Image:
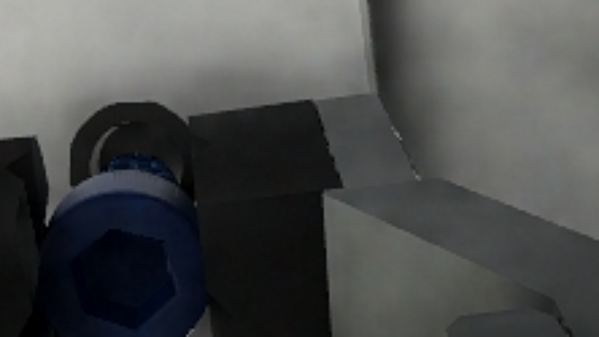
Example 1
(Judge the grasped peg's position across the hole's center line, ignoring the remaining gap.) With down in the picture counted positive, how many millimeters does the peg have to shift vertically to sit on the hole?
-2.5 mm
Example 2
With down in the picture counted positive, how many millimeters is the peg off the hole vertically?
2.5 mm
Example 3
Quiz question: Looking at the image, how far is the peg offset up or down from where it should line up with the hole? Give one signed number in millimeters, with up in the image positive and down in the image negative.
-2.5 mm
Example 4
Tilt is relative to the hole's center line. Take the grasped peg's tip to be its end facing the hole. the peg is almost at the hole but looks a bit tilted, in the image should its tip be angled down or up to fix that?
its tip should be angled down.
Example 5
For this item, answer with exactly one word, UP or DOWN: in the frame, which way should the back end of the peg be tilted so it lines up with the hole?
UP
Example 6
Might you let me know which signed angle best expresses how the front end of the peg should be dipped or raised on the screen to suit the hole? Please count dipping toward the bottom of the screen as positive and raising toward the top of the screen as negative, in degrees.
+8.7°
